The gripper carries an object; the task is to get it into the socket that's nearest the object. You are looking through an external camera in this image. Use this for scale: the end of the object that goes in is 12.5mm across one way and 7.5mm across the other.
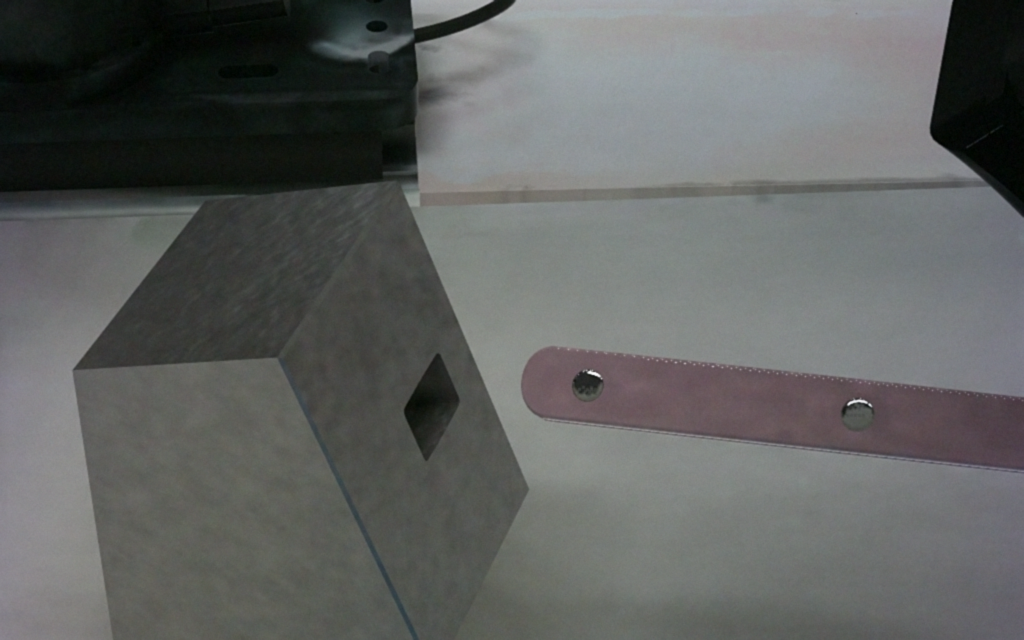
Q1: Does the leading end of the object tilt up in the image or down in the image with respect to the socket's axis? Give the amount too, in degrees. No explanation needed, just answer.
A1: 9° up
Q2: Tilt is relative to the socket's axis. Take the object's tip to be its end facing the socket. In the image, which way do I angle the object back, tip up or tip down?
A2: Tip down
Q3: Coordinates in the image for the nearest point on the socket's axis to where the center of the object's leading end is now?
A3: (527, 401)
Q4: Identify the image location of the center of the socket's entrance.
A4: (432, 406)
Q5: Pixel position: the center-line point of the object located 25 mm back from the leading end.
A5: (667, 396)
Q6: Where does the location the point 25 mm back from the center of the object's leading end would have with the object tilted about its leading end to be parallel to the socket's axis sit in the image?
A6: (658, 374)
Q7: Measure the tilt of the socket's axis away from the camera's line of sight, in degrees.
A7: 60
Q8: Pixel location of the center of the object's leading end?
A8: (525, 381)
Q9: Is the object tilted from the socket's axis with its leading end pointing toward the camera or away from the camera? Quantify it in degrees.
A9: 12° toward
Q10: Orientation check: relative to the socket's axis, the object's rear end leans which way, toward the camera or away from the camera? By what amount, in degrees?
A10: 12° away
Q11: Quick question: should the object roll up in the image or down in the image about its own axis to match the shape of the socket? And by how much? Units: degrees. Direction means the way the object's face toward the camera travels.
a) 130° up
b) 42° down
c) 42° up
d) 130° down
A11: c
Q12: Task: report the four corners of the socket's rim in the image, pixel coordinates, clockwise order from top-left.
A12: (438, 349), (461, 402), (426, 464), (402, 410)
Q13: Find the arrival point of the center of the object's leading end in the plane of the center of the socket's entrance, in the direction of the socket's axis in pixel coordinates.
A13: (430, 386)
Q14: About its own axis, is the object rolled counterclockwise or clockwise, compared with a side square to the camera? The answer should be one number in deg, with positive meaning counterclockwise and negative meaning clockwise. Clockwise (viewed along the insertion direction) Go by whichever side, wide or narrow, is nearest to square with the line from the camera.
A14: -7
